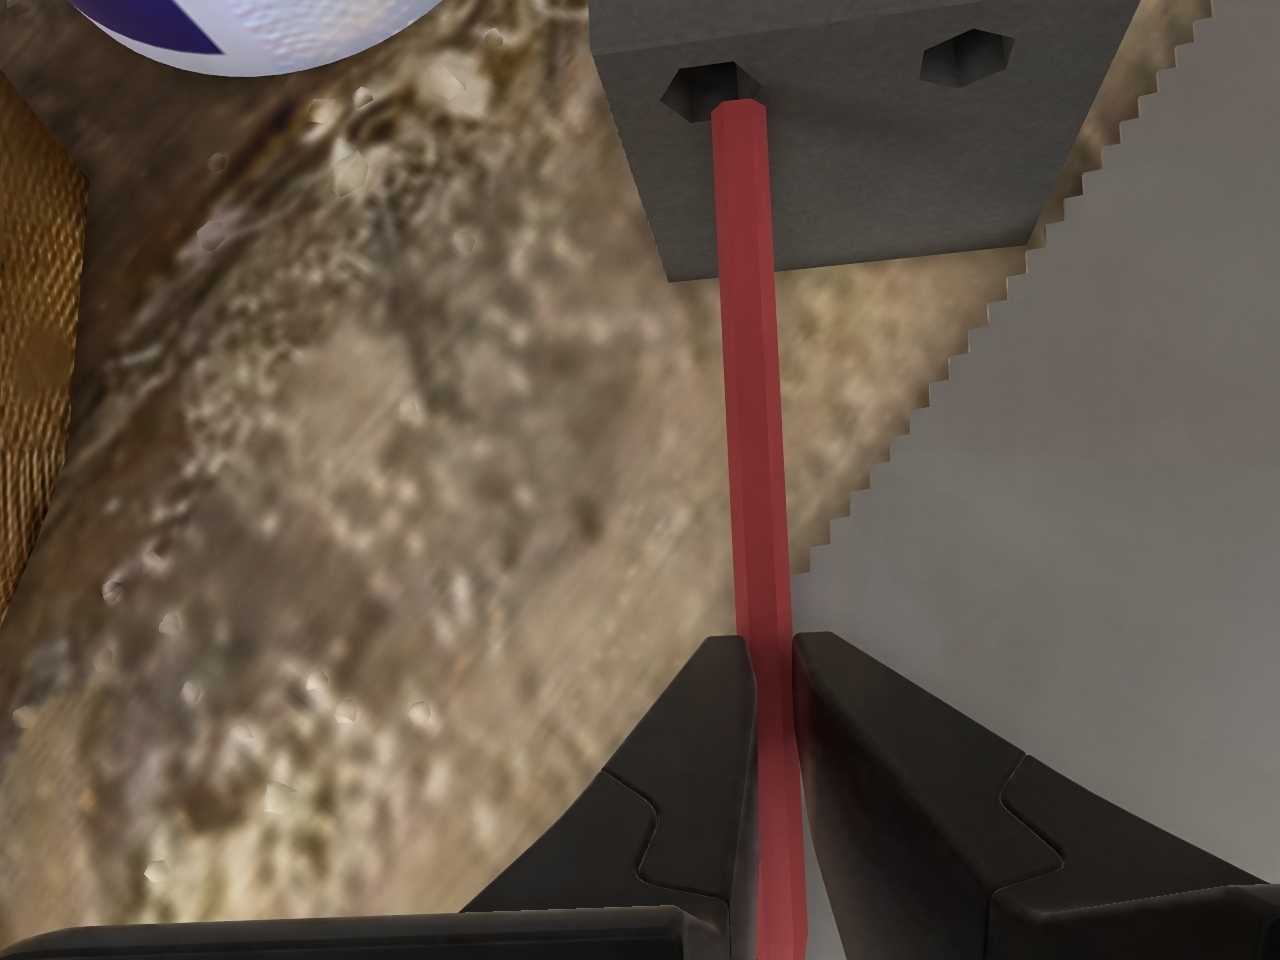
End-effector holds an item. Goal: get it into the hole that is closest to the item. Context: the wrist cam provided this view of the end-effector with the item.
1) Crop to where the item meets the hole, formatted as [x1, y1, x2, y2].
[550, 0, 990, 440]
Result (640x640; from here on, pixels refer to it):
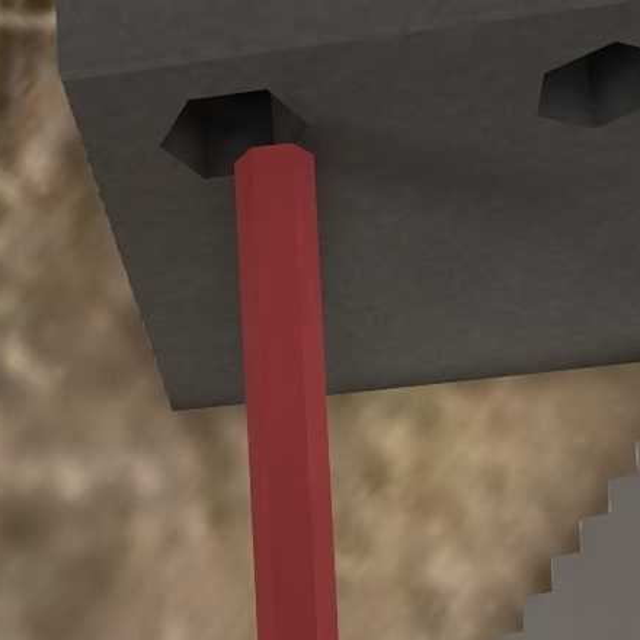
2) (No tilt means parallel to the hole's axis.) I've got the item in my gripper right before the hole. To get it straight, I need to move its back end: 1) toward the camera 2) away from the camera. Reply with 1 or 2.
1
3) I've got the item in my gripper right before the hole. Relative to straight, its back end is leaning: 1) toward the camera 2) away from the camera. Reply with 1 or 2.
2
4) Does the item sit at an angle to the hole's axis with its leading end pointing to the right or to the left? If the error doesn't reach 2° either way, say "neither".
neither
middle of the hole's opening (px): (234, 136)
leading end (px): (273, 158)
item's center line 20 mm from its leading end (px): (287, 421)
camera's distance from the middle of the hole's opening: 12.3 cm
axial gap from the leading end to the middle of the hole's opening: 2.2 mm
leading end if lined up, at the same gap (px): (235, 161)
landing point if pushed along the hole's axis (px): (271, 133)
